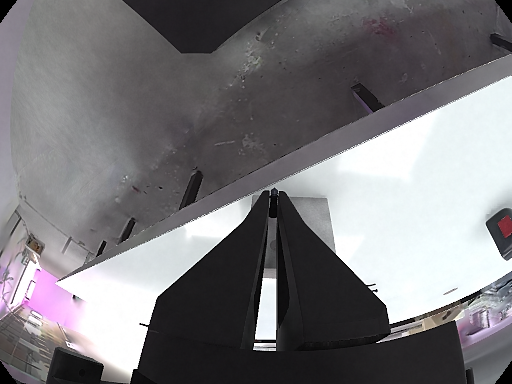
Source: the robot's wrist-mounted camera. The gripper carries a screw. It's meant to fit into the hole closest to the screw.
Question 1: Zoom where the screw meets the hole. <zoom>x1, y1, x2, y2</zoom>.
<zoom>240, 170, 340, 270</zoom>
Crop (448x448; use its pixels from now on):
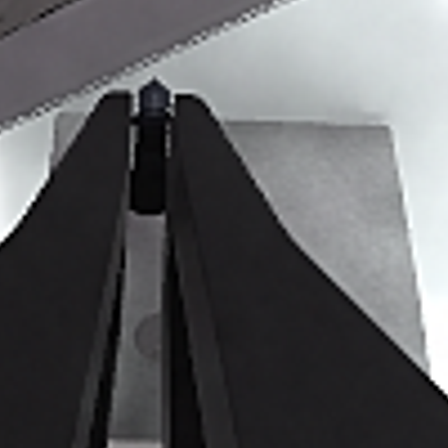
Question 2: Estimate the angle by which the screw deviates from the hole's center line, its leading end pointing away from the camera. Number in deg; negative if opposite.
+1
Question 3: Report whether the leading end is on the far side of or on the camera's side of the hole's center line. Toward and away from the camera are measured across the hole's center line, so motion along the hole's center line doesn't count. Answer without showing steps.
Far side
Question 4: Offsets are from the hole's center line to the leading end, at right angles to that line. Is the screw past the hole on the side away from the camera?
Yes
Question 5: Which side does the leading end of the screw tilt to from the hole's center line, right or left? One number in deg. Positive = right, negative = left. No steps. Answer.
0
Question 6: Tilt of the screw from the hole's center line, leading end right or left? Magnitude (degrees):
0°
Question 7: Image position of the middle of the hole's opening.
(162, 337)
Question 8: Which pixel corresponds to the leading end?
(147, 191)
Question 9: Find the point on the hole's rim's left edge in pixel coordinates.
(133, 335)
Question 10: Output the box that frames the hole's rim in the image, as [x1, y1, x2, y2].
[132, 312, 192, 363]
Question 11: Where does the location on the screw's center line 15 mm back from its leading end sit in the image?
(153, 103)
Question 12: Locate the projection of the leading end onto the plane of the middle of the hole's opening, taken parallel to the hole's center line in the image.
(139, 318)
